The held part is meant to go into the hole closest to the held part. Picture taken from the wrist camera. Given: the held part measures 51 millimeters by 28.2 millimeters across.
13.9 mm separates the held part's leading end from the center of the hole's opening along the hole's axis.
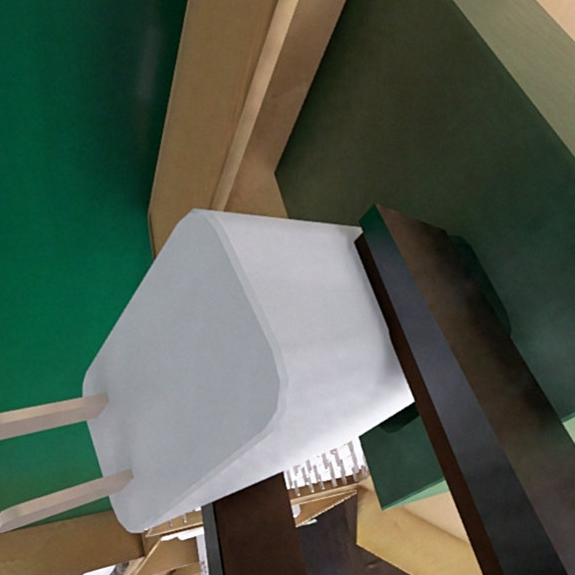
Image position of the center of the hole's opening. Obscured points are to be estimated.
(416, 343)
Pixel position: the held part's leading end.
(374, 347)
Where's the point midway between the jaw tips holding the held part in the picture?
(298, 333)
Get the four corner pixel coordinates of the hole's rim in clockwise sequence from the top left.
(457, 221), (523, 341), (383, 441), (349, 344)
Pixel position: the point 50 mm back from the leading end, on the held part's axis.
(150, 394)
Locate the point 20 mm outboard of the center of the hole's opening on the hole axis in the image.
(344, 347)
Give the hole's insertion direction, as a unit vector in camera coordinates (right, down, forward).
[0.86, -0.01, 0.51]
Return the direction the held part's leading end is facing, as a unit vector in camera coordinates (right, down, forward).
[0.66, -0.06, 0.75]
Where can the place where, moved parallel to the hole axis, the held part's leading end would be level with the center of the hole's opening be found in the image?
(423, 344)
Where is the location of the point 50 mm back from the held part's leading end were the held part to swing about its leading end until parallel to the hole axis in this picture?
(118, 364)
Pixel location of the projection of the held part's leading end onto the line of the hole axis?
(367, 346)
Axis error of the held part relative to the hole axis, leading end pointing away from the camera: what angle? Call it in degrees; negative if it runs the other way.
18
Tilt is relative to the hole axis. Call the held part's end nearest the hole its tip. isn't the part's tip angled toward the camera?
no
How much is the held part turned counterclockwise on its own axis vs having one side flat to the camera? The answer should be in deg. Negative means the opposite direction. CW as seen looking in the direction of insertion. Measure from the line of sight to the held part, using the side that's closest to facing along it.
21
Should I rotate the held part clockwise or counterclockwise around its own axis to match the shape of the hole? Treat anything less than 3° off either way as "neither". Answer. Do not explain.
neither
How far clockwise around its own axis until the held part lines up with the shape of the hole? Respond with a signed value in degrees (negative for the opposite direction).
-1
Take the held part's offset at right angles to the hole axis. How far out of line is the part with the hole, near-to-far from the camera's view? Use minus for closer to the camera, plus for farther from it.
-2.7 mm
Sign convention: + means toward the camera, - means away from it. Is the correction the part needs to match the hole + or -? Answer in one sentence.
The correction is -.
